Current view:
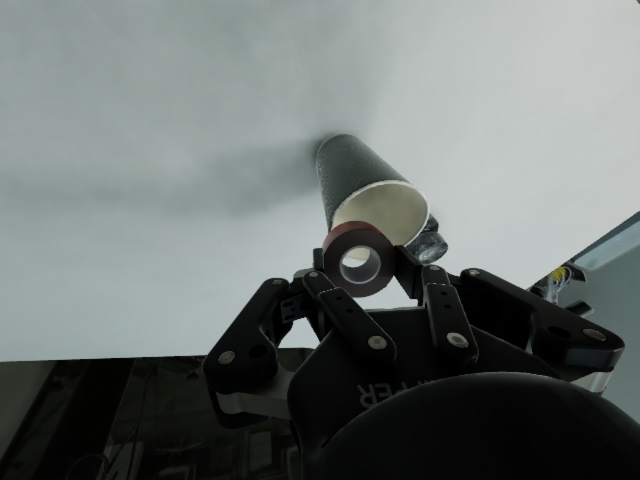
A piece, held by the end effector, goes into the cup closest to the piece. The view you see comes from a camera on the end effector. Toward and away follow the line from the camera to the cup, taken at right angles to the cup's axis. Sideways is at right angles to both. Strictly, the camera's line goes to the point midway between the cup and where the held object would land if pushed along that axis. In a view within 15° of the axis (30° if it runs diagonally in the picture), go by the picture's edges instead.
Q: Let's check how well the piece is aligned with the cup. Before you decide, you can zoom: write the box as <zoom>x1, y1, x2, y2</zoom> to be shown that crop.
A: <zoom>210, 130, 480, 400</zoom>
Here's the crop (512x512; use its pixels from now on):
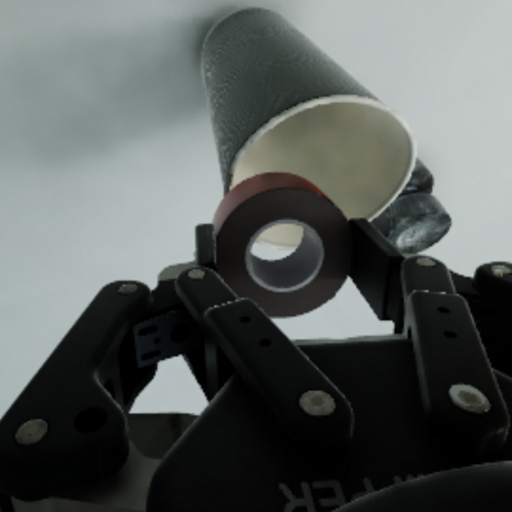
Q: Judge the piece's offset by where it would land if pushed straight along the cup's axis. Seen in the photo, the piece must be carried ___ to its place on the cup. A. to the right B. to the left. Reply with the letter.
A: A
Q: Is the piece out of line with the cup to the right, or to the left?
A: left
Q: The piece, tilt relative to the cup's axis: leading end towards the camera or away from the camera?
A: Away
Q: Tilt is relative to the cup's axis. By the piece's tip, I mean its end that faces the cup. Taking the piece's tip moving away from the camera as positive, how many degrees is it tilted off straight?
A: 27°
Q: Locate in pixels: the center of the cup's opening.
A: x=320, y=183
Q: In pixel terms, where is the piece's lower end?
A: x=273, y=232
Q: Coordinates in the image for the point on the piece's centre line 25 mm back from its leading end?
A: x=284, y=256
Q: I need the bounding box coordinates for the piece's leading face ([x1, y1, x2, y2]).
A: [210, 171, 334, 288]
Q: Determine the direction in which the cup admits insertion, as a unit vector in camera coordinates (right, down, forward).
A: [-0.19, -0.68, 0.71]
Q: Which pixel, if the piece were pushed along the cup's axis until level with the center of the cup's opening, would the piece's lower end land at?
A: x=262, y=204
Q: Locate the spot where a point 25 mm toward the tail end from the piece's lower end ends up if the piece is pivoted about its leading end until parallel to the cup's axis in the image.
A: x=292, y=279
